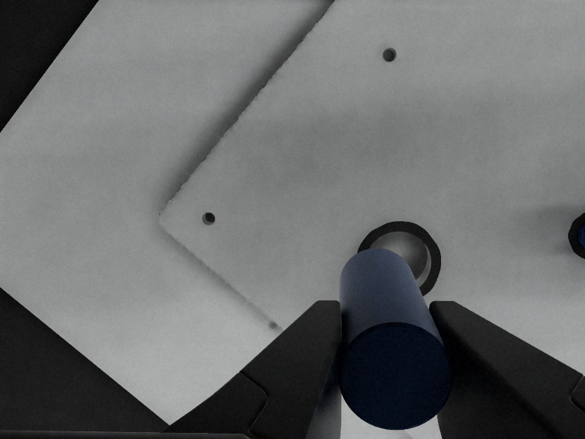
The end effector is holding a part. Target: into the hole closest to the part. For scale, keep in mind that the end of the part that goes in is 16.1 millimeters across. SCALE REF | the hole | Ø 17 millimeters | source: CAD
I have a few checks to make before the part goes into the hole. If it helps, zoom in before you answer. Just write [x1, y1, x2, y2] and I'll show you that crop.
[260, 190, 490, 420]
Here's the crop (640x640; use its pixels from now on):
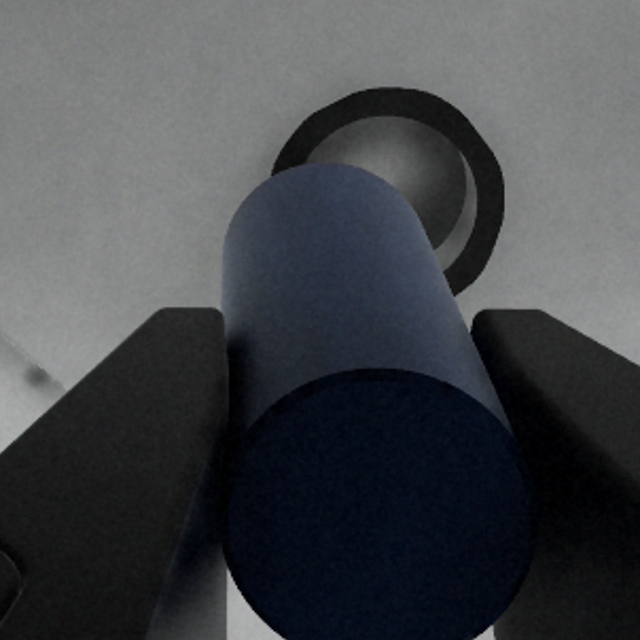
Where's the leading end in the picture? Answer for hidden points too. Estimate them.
(324, 261)
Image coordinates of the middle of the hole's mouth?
(385, 206)
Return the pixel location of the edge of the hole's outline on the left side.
(291, 205)
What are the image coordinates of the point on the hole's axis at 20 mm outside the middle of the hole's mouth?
(409, 265)
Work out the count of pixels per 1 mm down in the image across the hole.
10.5
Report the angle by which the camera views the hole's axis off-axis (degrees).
15 degrees
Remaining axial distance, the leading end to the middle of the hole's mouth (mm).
27.2 mm
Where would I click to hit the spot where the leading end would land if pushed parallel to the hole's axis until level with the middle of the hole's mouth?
(305, 181)
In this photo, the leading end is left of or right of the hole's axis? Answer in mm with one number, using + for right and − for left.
-7.4
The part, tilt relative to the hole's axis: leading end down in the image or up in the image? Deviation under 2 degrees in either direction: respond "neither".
neither
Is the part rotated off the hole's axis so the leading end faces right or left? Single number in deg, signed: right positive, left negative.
1
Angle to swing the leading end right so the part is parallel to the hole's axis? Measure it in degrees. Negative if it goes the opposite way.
-1
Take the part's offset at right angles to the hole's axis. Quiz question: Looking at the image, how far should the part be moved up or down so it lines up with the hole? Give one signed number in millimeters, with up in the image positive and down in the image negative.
-2.2 mm
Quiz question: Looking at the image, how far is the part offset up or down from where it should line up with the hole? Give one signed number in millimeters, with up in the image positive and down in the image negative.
+2.2 mm
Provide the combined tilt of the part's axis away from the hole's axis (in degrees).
1 degree
